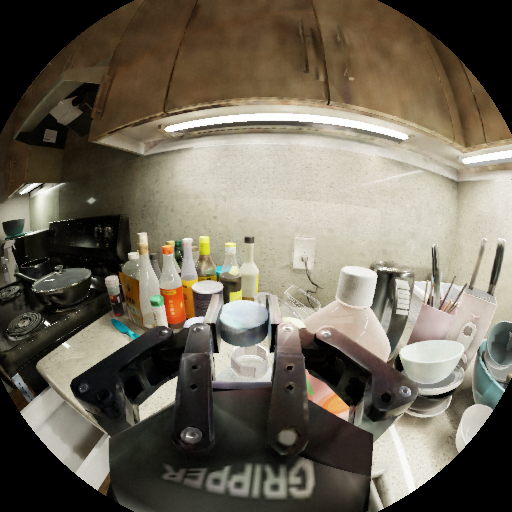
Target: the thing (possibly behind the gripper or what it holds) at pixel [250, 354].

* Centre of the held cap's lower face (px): (243, 330)
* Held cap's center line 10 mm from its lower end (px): (243, 318)
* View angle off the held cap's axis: 50°
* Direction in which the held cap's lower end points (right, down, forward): [-0.03, 0.95, 0.31]
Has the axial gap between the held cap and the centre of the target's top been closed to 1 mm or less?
No
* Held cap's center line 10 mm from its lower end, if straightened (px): (243, 317)
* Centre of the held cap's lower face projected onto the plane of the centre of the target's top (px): (243, 352)
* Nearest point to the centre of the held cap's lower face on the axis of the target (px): (250, 332)
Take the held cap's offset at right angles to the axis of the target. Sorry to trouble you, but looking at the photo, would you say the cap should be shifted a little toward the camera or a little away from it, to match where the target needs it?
toward
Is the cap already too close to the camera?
No
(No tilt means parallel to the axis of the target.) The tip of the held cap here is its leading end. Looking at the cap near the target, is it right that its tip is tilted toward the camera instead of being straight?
No
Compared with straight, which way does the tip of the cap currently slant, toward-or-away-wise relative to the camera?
Away from the camera
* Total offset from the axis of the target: 5 mm
